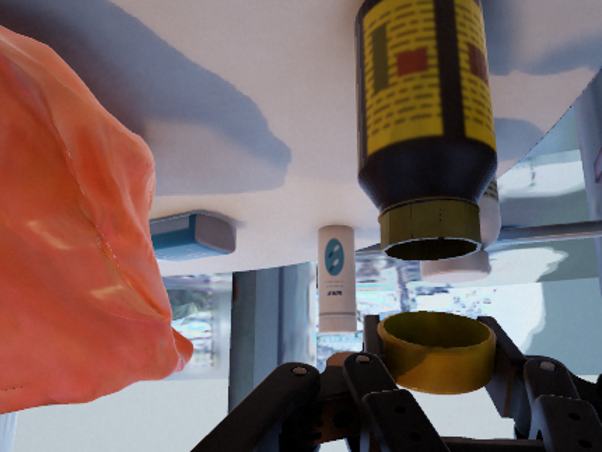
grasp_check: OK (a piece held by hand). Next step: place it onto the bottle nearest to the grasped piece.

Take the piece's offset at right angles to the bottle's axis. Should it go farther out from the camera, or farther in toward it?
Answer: Farther in toward the camera, 3.9 mm.
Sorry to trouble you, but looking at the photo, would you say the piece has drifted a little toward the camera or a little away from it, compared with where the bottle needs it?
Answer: away
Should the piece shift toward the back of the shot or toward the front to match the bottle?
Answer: Toward the front
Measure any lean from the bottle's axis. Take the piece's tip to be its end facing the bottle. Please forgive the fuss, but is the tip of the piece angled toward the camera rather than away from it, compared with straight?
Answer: Yes
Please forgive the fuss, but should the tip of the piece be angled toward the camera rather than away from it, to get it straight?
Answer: No
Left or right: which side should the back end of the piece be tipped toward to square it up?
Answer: Right
